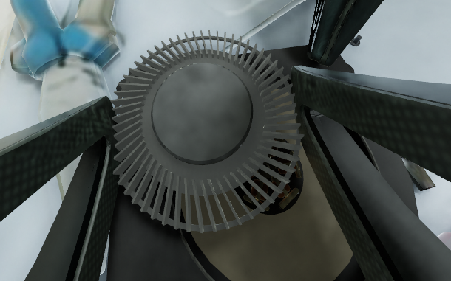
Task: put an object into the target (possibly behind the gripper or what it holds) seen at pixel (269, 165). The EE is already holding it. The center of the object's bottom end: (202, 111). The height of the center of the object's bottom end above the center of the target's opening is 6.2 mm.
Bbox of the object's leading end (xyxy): [111, 37, 299, 229]
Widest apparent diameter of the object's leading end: 194 px
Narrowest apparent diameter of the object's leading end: 187 px
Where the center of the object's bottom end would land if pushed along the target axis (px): (204, 116)
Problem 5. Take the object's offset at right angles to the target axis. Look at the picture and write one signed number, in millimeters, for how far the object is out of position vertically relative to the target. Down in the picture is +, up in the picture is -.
-14.9 mm
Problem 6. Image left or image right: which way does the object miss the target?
Image left
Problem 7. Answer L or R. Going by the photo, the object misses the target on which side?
L
